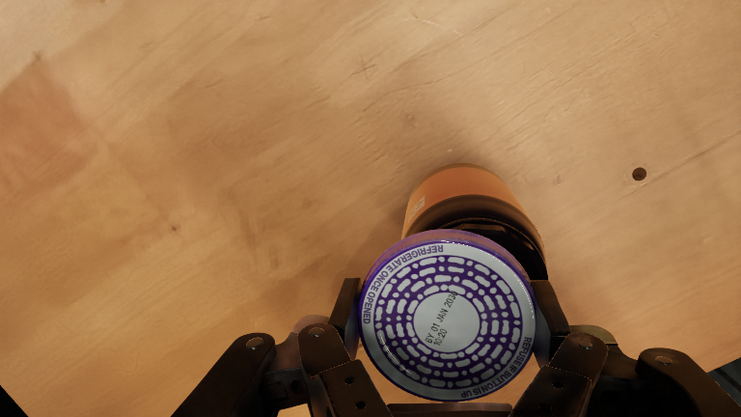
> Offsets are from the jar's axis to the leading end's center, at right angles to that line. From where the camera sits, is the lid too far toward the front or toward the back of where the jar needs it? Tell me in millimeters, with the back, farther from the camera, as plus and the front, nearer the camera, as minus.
-5.0 mm
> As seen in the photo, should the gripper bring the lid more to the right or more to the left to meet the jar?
It should bring it more to the right.
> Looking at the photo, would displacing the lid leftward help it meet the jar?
No
